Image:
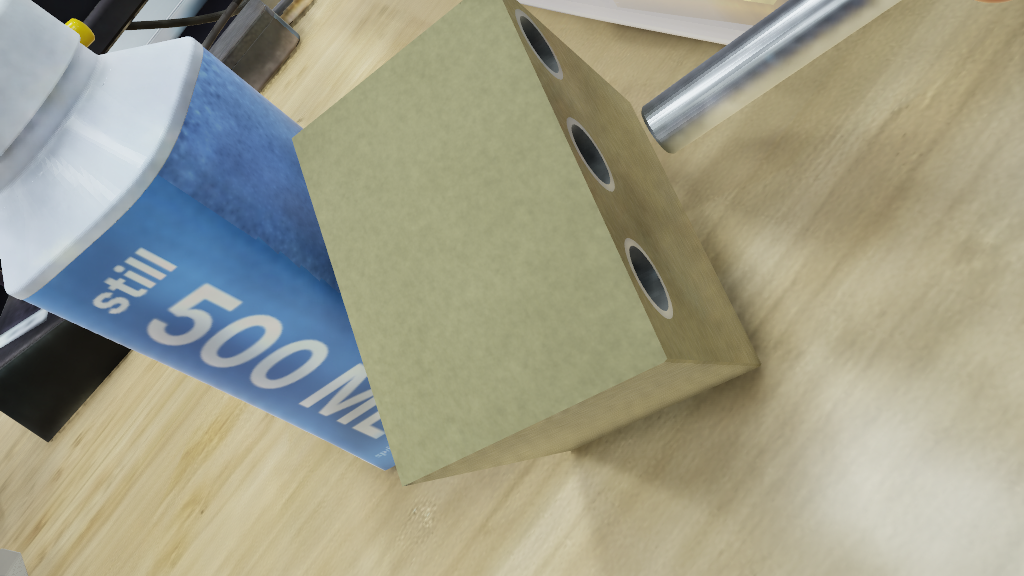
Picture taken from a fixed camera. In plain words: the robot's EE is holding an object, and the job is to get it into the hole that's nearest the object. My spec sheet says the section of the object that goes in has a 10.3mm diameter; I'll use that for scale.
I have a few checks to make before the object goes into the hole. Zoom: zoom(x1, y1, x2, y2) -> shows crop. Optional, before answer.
zoom(520, 0, 910, 390)
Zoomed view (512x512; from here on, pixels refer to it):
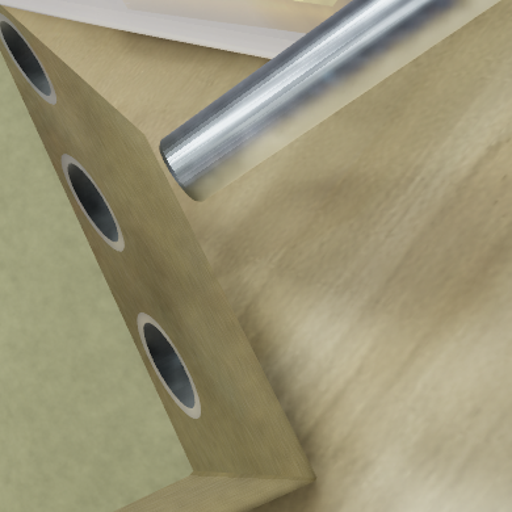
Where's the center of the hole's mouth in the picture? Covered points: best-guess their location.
(93, 202)
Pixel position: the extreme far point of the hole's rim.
(102, 197)
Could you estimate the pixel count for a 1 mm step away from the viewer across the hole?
1.7
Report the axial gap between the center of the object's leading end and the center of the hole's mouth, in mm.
10.8
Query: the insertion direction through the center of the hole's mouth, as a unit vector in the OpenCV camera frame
[-0.79, 0.46, 0.40]
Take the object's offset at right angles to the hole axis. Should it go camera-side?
Yes.
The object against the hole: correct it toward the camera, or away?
toward the camera
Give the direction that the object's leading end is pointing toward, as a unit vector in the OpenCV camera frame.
[-0.74, 0.49, 0.45]
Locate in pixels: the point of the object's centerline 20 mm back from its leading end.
(309, 81)
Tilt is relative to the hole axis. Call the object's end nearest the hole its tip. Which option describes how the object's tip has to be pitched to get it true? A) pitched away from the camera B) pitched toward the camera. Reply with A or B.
B
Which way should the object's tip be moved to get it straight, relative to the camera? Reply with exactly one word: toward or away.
toward
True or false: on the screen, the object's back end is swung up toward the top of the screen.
True
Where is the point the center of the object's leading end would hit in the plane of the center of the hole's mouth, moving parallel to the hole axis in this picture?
(112, 214)
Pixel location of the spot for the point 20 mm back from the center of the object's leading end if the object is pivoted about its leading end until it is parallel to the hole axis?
(314, 88)
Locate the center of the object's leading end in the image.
(178, 173)
